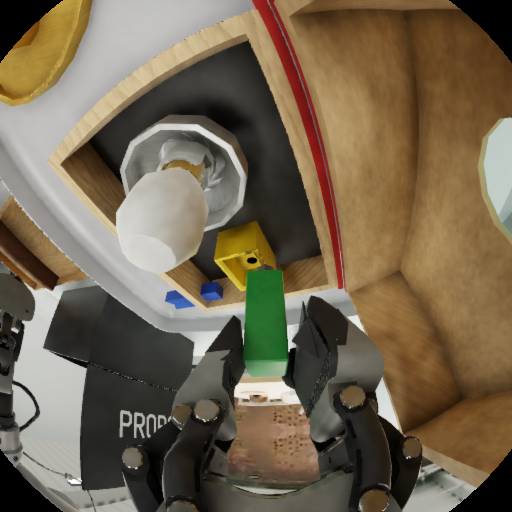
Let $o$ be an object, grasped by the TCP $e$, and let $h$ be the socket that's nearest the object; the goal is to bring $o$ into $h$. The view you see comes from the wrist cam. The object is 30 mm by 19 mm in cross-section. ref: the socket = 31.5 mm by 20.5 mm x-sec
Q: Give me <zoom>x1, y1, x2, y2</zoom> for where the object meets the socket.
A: <zoom>190, 200, 370, 380</zoom>
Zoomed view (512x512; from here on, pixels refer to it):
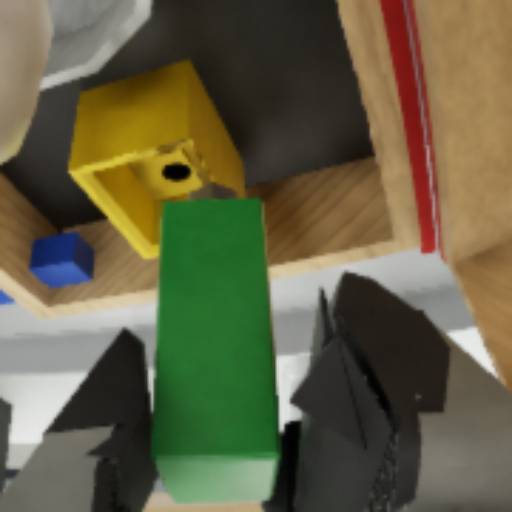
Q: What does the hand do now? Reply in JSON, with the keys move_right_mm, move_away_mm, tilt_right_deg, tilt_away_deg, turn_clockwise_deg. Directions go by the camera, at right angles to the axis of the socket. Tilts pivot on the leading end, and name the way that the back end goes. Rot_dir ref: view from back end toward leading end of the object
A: {"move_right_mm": -10.7, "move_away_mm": 4.3, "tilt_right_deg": 1, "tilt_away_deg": 4, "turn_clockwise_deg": -17}
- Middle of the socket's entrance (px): (164, 207)
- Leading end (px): (214, 215)
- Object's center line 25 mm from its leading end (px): (216, 320)
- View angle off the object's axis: 51°
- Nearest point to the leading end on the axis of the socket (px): (163, 226)
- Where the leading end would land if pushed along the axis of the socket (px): (213, 195)
